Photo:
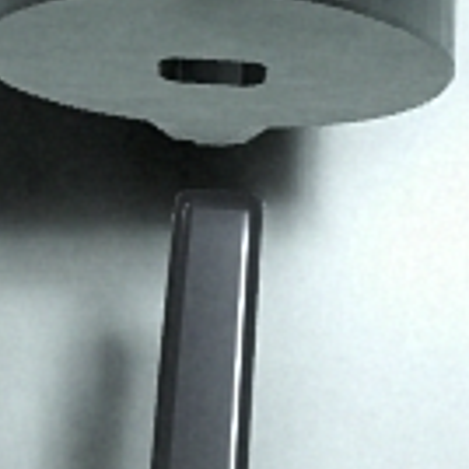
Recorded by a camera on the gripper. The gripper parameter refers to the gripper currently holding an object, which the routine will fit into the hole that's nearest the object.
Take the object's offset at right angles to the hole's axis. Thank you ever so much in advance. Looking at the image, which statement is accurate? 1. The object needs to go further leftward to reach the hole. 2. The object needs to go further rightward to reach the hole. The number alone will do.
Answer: 1
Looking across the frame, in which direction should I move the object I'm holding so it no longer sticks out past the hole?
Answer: To the left.
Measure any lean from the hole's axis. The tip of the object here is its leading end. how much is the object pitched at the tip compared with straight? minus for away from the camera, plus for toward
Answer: -6.0°
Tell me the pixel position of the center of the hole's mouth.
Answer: (212, 72)
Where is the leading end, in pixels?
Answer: (220, 191)
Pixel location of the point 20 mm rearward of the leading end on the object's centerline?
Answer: (205, 385)
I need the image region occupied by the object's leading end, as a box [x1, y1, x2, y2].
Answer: [176, 181, 263, 201]
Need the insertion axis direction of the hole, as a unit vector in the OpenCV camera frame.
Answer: [0.05, -1.00, 0.00]
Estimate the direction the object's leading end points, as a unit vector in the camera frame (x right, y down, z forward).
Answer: [0.06, -0.99, 0.11]
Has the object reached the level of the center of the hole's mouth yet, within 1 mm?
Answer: no
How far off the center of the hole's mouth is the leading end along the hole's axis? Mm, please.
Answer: 13.2 mm
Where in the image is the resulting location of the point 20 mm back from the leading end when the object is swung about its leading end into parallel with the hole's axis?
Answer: (209, 386)
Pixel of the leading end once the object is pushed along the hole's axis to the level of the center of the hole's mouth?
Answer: (228, 69)
